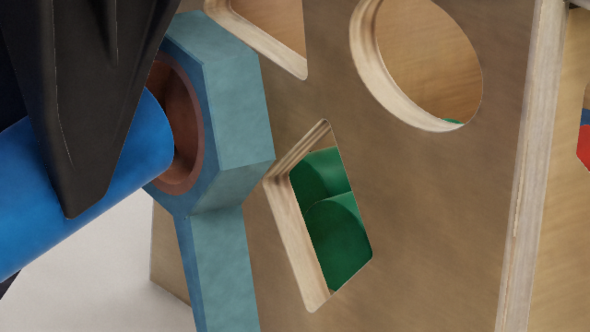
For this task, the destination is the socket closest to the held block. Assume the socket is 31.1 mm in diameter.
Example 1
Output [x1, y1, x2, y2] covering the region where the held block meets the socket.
[0, 0, 310, 310]
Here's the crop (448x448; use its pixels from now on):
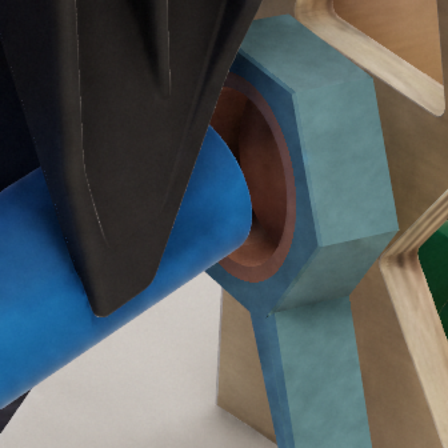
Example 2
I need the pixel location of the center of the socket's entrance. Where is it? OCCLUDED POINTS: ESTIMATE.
(236, 177)
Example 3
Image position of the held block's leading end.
(191, 174)
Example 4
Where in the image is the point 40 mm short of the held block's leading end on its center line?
(16, 288)
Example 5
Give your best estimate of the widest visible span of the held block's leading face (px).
173 px
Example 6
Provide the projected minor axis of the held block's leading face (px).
92 px
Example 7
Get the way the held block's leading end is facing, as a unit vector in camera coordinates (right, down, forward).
[0.67, -0.47, 0.57]
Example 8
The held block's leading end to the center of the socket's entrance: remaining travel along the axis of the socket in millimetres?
8.7 mm
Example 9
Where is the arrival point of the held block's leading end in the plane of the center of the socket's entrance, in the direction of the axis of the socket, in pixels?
(234, 165)
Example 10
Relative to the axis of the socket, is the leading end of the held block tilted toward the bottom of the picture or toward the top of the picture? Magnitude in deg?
up, 18.4°
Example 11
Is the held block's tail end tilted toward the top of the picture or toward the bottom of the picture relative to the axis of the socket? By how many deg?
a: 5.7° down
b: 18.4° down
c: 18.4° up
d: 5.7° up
b
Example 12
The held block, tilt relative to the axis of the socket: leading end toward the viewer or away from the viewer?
away
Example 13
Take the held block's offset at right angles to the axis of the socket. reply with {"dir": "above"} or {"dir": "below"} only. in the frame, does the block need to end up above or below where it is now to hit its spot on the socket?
{"dir": "below"}
